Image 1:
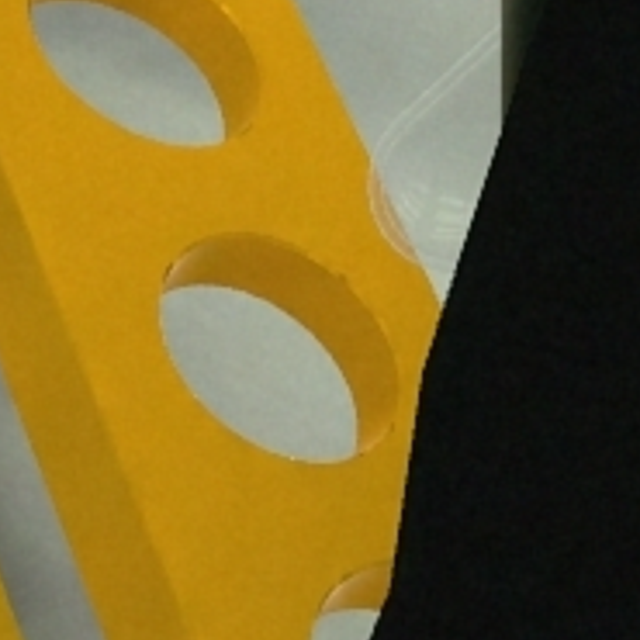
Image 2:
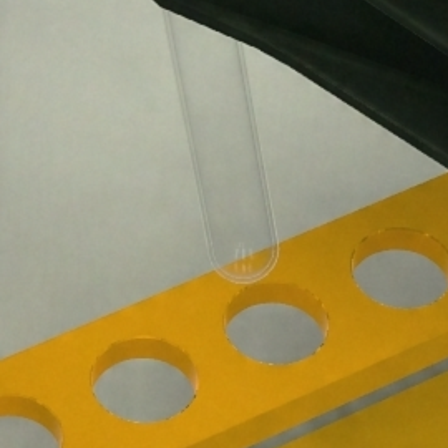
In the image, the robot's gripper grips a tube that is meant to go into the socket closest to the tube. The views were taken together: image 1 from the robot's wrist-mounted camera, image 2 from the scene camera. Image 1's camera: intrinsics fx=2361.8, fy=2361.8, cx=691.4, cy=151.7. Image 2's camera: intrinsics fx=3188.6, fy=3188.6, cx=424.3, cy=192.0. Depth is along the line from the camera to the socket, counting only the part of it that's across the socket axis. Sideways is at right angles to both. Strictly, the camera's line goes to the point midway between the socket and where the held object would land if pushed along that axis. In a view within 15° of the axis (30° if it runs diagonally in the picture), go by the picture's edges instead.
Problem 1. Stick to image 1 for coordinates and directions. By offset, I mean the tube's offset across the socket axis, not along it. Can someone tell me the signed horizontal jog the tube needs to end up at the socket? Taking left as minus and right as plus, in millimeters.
-1.3 mm

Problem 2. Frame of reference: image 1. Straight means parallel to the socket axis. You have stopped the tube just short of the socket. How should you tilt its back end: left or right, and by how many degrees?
Left, 6.2°

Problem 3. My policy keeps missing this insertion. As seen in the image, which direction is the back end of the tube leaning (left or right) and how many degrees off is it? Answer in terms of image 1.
Right, 6.2 degrees

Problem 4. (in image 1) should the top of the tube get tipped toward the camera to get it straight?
yes

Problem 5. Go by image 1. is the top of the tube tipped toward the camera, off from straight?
no

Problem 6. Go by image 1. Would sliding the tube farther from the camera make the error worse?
Yes

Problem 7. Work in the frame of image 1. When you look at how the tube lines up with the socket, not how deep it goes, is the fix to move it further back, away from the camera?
No
